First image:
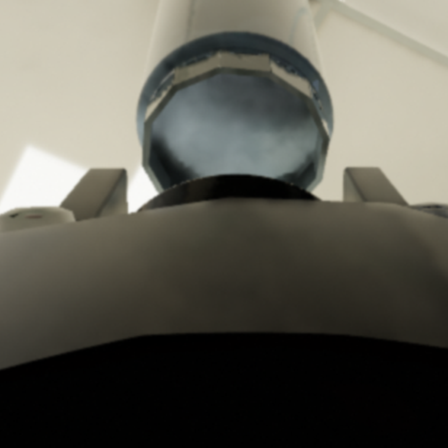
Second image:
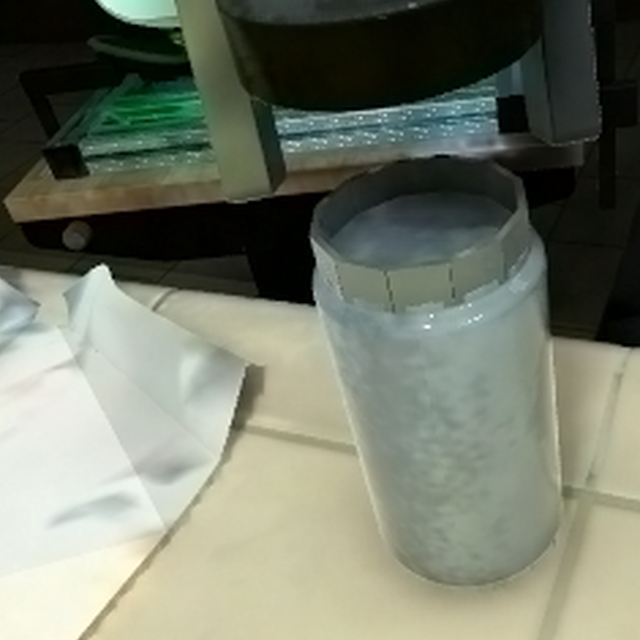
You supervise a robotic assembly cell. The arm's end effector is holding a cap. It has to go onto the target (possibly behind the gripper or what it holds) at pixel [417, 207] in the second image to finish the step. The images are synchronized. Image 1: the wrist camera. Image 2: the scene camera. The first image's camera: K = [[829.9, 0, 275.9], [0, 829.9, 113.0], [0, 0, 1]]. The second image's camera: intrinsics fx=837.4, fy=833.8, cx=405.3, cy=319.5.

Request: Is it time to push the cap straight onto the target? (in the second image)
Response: Not yet. Move the cap 7.1 mm to the far side. Then guide it straight on.
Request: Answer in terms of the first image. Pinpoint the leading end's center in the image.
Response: x=235, y=279
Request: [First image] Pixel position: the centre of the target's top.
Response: x=235, y=152
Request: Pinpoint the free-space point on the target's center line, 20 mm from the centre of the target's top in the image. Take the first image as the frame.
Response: x=236, y=208
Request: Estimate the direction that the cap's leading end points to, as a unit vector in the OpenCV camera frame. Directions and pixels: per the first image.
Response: [-0.04, -0.48, 0.88]
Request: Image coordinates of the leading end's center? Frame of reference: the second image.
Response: x=389, y=44
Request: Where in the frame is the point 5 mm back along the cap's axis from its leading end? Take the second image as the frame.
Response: x=383, y=9
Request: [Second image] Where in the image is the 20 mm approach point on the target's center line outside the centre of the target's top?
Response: x=398, y=98
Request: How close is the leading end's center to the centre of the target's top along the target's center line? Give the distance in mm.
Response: 31.4 mm
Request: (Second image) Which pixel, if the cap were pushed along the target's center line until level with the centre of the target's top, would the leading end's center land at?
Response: x=420, y=228
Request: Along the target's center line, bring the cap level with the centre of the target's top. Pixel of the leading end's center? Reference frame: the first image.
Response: x=235, y=182
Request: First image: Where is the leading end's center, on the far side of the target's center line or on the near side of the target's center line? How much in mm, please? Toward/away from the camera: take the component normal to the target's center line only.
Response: Far side, 7.1 mm
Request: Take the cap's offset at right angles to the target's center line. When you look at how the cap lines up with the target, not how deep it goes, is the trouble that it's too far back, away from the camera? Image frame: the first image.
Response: Yes
